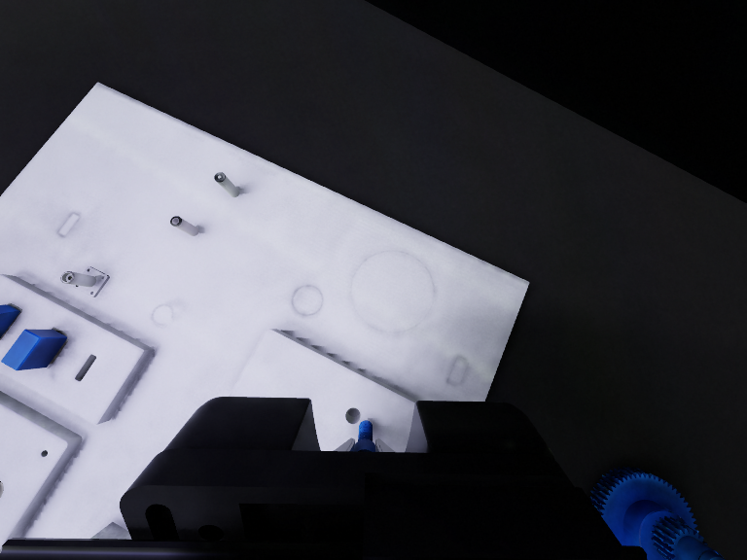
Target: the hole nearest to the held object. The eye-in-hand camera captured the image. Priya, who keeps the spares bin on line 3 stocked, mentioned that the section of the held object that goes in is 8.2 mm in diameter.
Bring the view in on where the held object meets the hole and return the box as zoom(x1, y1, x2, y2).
zoom(310, 380, 410, 480)
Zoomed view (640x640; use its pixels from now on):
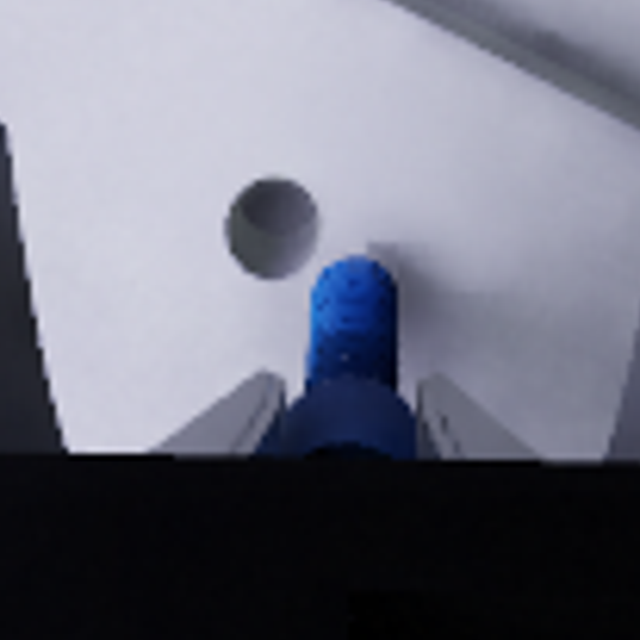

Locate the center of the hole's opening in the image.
(273, 228)

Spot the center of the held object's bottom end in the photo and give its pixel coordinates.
(354, 293)

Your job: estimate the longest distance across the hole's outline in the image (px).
101 px

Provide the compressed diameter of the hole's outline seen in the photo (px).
92 px

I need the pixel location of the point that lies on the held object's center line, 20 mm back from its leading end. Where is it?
(348, 444)

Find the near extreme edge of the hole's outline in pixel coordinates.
(278, 178)

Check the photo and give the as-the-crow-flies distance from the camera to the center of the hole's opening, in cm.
18.5 cm

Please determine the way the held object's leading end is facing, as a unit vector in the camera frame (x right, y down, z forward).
[0.00, -0.07, 1.00]

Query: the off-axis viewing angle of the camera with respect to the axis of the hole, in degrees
16°

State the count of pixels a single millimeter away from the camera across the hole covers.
11.2

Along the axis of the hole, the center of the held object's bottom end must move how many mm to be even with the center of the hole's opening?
4 mm

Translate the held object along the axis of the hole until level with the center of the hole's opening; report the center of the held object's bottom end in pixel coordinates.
(354, 279)

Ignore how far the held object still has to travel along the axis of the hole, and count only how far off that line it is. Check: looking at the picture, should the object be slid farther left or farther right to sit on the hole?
Farther left

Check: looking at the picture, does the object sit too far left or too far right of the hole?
Too far right

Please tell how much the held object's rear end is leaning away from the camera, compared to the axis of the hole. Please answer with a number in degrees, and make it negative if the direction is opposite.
16

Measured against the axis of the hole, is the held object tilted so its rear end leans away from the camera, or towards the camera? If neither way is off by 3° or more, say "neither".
away

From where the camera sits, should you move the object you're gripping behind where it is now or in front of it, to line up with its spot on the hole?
In front

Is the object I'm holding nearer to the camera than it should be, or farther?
It's farther than it should be.
